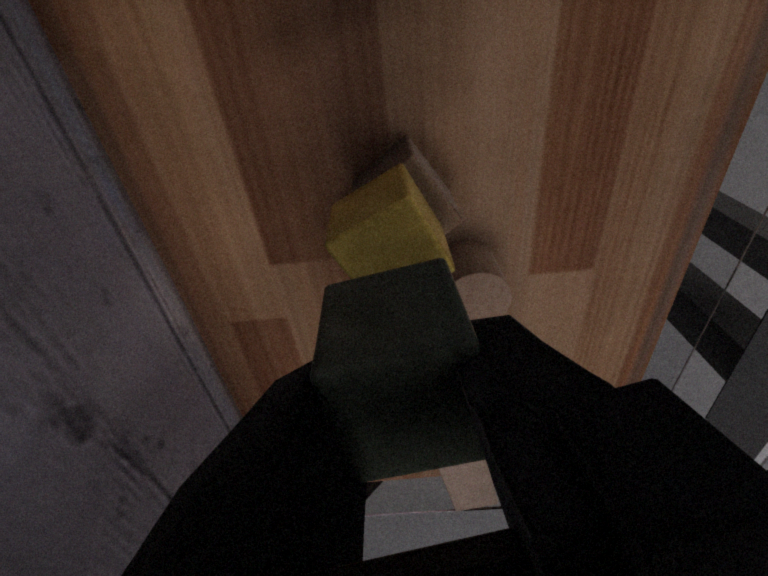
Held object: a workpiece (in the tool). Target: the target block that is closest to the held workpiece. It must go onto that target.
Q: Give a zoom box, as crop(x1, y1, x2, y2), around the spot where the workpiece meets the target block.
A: crop(180, 50, 600, 470)
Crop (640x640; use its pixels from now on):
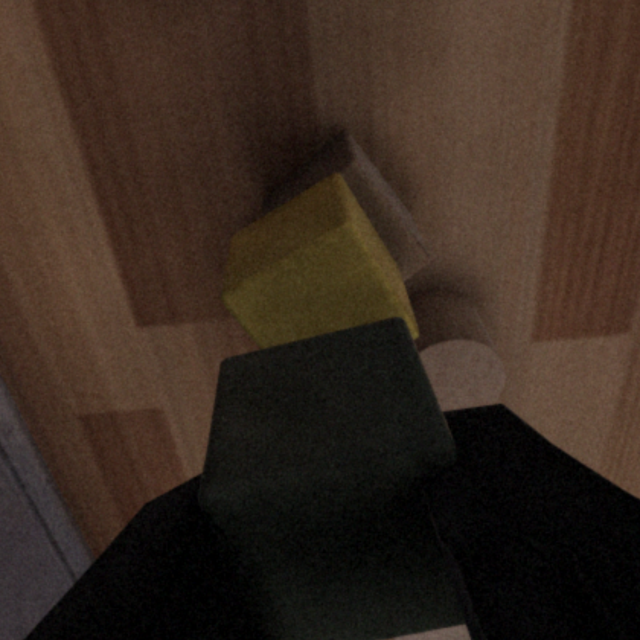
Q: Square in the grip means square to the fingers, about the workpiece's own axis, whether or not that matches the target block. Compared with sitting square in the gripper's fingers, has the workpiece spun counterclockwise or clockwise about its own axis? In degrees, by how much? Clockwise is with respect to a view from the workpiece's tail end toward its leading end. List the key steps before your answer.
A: Across its leading end, its midline runs from (244, 435) to (420, 397)
Square in the fingers, that would run from (247, 442) to (418, 390)
So it's rolled about 6° clockwise
So: Clockwise, 6°
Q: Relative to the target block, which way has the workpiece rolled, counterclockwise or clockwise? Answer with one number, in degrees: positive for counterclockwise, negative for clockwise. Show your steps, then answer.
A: Across its leading end, its midline runs from (244, 435) to (420, 397)
Matched to the target block, that would run from (257, 456) to (410, 374)
So it's rolled about 19° clockwise
So: -19
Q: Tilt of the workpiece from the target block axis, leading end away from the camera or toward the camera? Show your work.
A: Leading end at (331, 416)
20 mm back along its center line: (342, 513)
If it were straight, that would be at (340, 523)
The difference has a component of 9.5 px toward the camera
At about 5.55 px/mm, that's 9.5 / 5.55 = 1.7 mm
Its tail end leans asin(1.7 / 20) = 5° that way, so its leading end points away from the camera
So: Away
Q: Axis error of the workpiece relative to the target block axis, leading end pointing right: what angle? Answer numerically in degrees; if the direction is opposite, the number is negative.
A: -1
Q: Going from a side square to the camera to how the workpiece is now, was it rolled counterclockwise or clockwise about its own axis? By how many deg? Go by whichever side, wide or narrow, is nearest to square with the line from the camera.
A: Counterclockwise, 7°
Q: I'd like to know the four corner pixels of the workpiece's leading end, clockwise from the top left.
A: (216, 355), (405, 312), (432, 470), (269, 503)
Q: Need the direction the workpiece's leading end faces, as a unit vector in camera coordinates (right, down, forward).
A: [-0.04, -0.50, 0.86]
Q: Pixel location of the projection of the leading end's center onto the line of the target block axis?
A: (331, 416)
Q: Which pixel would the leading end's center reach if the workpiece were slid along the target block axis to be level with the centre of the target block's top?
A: (322, 319)
